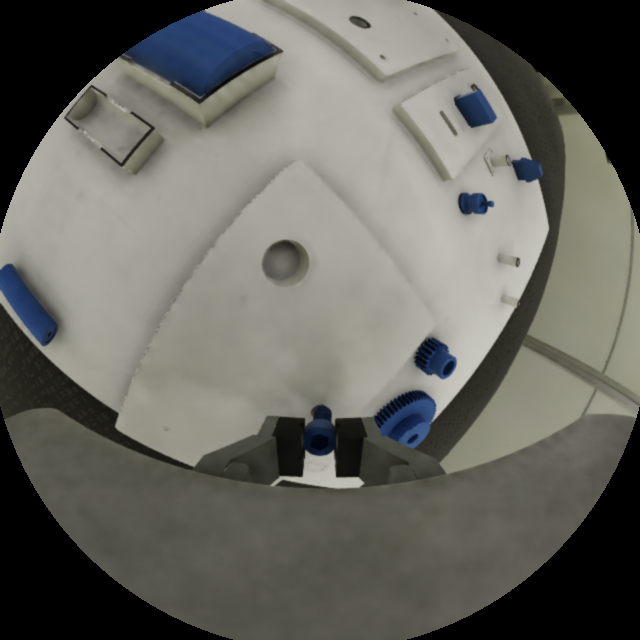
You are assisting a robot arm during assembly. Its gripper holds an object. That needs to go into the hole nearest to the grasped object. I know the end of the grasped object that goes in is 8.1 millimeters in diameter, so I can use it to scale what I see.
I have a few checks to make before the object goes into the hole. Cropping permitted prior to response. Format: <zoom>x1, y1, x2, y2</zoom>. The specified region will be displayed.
<zoom>280, 380, 380, 480</zoom>
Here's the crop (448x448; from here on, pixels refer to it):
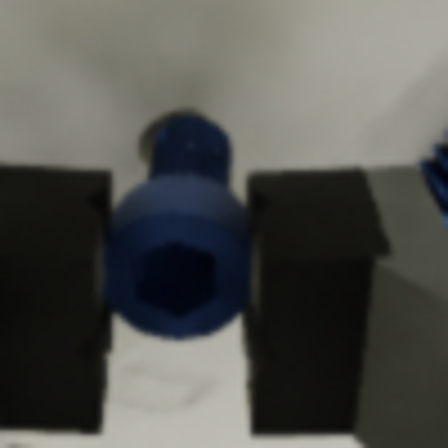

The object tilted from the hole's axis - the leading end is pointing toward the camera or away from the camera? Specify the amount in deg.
away, 29°

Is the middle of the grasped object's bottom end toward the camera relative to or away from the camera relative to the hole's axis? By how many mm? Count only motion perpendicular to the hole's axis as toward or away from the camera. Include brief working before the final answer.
Leading end at (193, 148), hole at (177, 140)
Gap along the axis ≈ 5.4 mm
Pushed straight in, it lands at (176, 116)
Its miss has a component of 22.1 px toward the camera
Scale that way ≈ 6.08 px/mm
Offset = 22.1 / 6.08 = 3.6 mm
=> toward, 3.6 mm

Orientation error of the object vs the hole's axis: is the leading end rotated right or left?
right

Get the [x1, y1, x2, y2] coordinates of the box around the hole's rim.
[139, 110, 215, 169]

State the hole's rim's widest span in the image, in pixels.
80 px

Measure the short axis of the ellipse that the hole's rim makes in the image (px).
53 px

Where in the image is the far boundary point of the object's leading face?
(205, 181)

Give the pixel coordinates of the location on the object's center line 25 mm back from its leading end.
(178, 261)

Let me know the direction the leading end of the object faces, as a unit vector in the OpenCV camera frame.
[0.06, 0.01, 1.00]

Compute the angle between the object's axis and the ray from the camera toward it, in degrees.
23°

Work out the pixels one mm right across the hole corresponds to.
8.9
